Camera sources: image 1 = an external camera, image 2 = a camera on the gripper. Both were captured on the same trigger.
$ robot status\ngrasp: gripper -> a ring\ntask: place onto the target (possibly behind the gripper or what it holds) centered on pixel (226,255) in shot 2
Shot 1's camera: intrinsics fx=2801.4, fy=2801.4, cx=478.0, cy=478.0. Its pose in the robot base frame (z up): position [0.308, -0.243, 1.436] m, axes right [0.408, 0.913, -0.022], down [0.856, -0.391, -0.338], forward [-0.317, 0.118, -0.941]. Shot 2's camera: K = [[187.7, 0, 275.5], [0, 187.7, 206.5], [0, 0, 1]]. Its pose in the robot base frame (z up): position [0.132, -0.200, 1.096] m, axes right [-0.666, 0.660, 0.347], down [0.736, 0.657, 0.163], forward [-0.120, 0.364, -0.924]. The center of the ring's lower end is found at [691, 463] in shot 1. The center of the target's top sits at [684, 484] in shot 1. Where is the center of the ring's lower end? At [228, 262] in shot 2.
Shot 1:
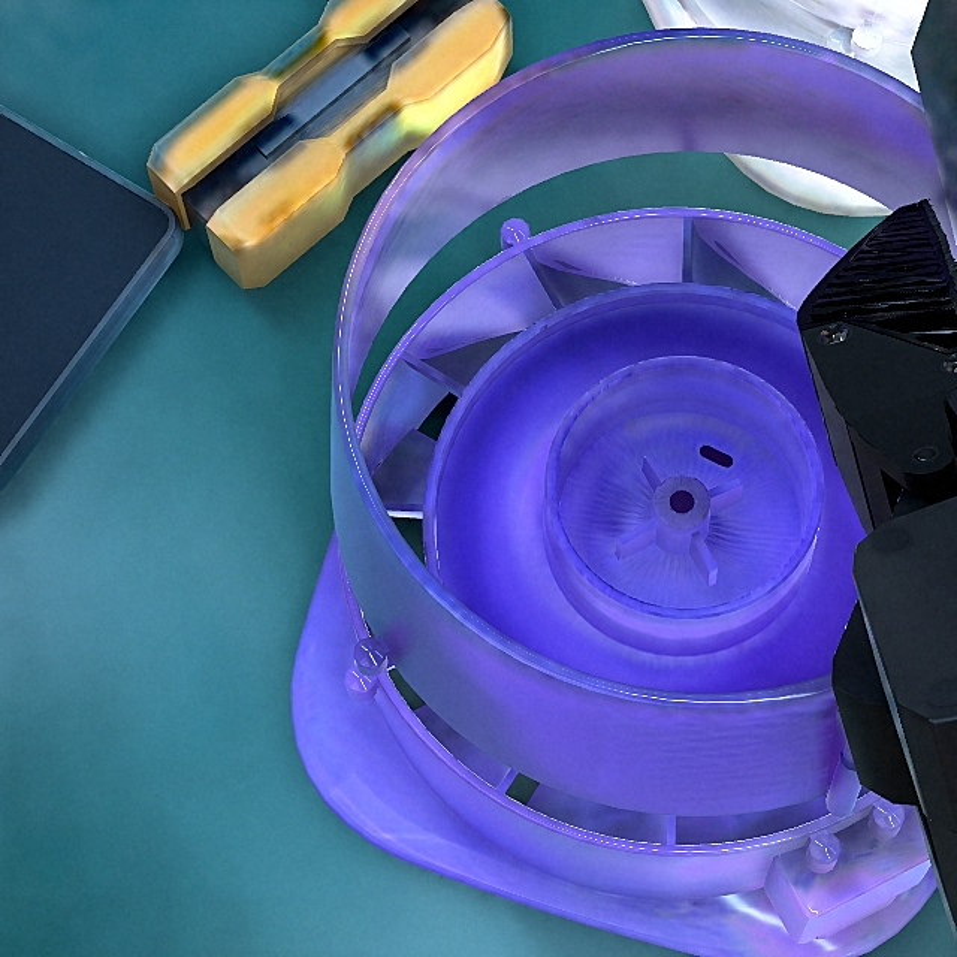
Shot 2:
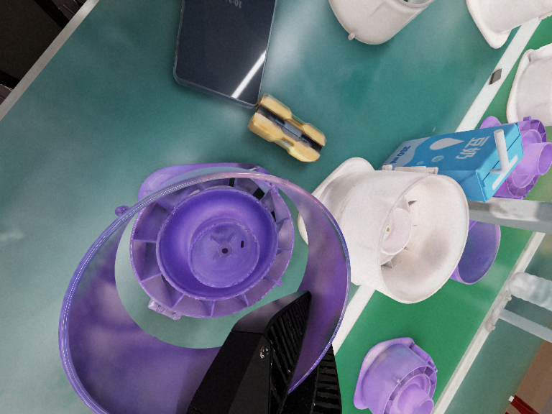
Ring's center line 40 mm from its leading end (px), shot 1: [701, 372]
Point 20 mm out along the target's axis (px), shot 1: [689, 445]
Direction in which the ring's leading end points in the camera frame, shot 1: [0.03, 0.36, 0.93]
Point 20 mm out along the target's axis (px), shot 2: [229, 268]
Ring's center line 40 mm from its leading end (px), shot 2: [239, 298]
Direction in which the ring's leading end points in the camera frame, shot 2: [-0.37, -0.14, 0.92]
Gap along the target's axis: 10.2 mm
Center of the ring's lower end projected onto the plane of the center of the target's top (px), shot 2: [226, 256]
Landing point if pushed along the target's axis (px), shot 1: [689, 483]
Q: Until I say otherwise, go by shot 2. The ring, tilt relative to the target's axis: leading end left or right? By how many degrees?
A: Left, 1°
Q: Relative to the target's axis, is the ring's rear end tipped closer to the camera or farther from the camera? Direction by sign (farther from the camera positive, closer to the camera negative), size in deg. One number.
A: -1
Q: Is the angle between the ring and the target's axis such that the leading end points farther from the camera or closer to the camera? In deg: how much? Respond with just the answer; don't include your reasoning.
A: Farther, 1°
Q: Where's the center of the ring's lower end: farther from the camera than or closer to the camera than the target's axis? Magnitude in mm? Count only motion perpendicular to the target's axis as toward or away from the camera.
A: Farther, 0.8 mm
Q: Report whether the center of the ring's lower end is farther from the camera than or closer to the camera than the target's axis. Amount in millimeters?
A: Farther, 0.8 mm
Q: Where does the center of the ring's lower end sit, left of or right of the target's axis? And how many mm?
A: Right, 0.3 mm
